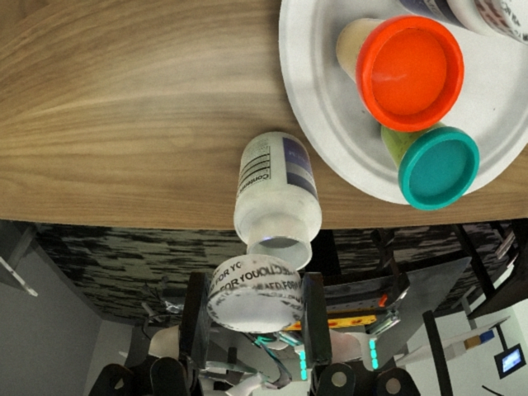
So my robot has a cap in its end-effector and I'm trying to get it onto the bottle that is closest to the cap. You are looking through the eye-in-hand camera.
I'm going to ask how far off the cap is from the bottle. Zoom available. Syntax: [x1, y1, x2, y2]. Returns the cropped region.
[150, 160, 360, 370]
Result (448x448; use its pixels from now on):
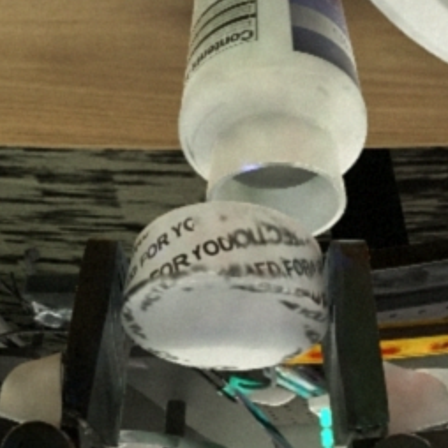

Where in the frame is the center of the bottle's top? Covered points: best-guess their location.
[275, 207]

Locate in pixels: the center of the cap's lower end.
[227, 257]

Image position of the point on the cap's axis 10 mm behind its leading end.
[225, 298]

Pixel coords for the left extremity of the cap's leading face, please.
[135, 254]

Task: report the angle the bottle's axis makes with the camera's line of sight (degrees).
55

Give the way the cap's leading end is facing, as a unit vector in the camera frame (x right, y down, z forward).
[0.02, -0.59, 0.80]

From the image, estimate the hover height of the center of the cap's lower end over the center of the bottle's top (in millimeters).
12

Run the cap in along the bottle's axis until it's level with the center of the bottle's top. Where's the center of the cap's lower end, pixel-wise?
[228, 208]

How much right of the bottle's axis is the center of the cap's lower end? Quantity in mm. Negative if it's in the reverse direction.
-10

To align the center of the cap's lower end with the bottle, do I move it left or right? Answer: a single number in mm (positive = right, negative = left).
10

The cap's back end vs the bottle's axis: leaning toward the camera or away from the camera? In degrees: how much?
5° toward

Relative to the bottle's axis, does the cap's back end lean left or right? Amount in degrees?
1° left

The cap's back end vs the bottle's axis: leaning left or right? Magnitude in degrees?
1° left
